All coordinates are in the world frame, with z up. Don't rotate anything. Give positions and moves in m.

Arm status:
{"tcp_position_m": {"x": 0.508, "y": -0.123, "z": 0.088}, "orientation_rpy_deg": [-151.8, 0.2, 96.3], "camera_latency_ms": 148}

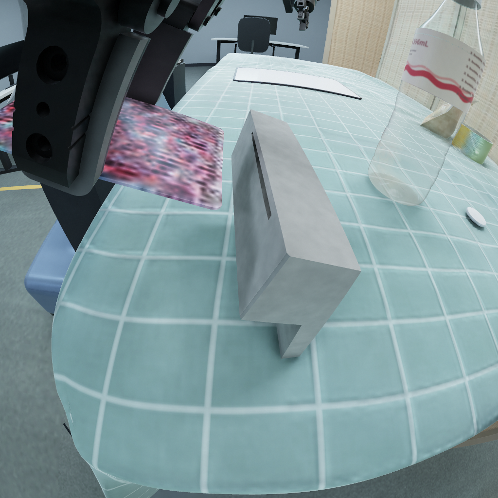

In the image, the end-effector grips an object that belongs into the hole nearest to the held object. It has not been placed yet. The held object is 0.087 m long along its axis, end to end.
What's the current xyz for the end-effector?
{"x": 0.508, "y": -0.123, "z": 0.088}
